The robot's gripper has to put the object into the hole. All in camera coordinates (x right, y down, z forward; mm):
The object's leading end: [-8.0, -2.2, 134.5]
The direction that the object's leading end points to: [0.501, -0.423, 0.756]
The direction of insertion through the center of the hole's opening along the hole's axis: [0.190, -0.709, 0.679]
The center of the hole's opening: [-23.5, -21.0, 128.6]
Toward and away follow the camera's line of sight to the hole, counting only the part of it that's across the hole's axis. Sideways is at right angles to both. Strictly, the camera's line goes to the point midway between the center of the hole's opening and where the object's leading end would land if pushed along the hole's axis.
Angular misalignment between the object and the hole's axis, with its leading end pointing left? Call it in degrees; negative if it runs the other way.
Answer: -24
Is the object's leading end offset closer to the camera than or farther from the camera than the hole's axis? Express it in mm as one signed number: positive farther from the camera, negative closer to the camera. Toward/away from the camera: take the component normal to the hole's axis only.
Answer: 9.8
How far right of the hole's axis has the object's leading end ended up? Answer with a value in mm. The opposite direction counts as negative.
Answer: 22.2
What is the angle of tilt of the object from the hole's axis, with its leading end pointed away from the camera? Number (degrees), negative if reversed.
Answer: 7
